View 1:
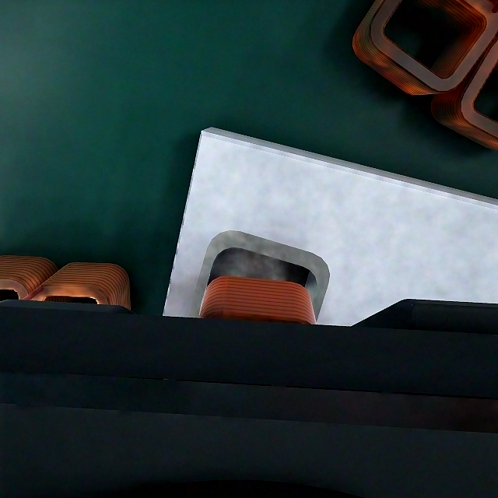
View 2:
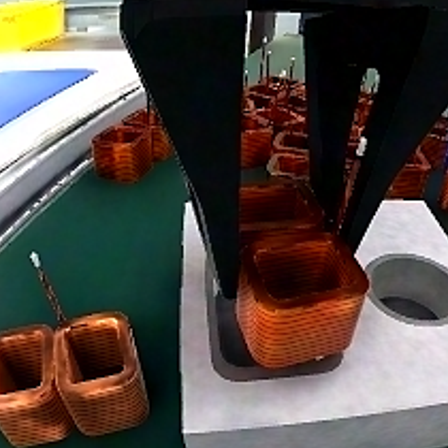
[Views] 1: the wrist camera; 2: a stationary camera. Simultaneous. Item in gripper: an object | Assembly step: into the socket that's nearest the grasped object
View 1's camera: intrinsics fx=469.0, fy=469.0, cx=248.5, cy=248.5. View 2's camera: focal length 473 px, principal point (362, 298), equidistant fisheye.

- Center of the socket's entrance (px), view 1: (246, 339)
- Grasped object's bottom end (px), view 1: (253, 359)
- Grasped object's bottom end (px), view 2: (277, 291)
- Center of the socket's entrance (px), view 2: (265, 295)
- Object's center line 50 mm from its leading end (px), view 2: (296, 141)
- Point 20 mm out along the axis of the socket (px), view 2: (268, 242)
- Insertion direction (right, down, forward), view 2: [-0.17, 0.73, 0.66]
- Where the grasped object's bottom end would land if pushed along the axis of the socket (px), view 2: (276, 302)
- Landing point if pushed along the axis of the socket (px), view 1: (253, 351)

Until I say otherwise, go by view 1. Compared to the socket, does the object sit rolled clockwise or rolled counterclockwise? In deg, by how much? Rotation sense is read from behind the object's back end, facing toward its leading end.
Counterclockwise, 11.3 deg

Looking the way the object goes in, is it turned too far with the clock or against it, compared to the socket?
Against it

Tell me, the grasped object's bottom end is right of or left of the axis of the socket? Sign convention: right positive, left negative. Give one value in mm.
2.3

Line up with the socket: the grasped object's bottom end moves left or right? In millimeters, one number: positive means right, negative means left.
-2.3

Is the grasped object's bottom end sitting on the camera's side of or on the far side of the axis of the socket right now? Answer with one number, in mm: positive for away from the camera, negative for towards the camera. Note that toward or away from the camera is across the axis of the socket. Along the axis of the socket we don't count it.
4.0

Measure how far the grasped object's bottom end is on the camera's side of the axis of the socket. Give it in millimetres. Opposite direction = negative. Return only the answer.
-4.0

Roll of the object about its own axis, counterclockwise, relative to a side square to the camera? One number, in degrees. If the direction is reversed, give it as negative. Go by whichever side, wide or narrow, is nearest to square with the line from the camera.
-1.4

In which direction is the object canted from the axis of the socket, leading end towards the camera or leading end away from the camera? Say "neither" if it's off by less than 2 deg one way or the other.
Towards

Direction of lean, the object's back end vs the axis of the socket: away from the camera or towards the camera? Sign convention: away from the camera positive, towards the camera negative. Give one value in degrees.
3.6

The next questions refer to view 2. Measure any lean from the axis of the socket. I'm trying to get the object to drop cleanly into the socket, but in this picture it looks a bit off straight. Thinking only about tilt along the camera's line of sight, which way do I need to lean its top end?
Away from the camera

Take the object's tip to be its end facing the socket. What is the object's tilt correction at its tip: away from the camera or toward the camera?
The tip needs 3.2° toward the camera.
